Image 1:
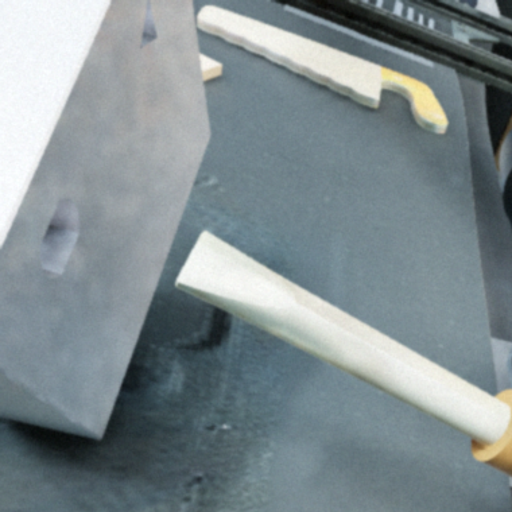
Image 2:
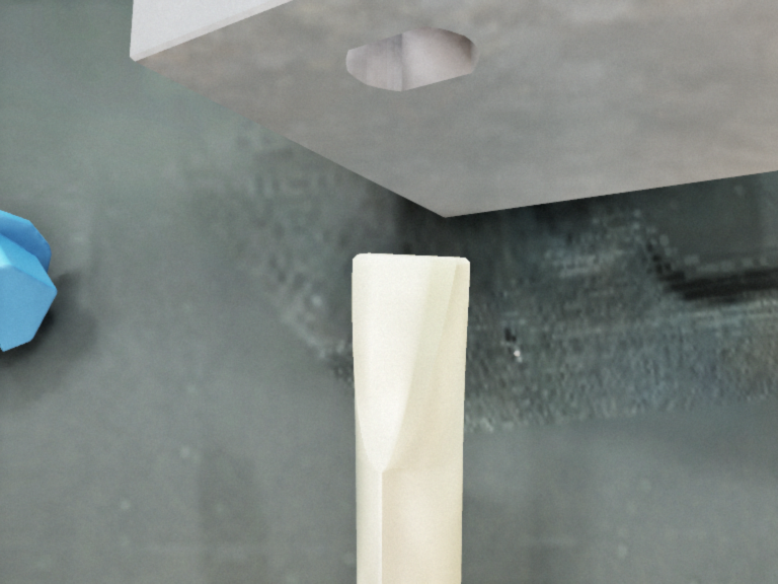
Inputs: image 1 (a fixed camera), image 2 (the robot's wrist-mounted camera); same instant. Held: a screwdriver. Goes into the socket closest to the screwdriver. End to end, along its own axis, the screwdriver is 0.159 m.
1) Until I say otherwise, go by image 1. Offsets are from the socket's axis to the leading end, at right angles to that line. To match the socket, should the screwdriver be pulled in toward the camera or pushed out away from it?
Pushed out
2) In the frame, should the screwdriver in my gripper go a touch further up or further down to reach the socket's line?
down
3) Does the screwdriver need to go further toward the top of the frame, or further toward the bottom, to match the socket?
Further toward the bottom
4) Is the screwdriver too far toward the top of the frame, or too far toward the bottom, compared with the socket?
Too far toward the top
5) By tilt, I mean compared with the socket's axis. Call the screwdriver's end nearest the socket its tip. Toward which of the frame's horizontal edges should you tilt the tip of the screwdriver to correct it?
Toward the bottom edge
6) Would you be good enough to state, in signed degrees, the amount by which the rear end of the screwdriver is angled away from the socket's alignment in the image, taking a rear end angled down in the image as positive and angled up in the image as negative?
+12.7°
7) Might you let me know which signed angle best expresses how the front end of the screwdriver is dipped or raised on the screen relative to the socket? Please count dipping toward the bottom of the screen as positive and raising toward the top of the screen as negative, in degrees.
-12.7°
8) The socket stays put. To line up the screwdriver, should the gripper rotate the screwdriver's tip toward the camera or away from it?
Rotate the tip 9.7° away from the camera.
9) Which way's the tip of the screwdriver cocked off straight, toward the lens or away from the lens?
Toward
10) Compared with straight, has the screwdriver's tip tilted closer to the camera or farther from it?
Closer to the camera.
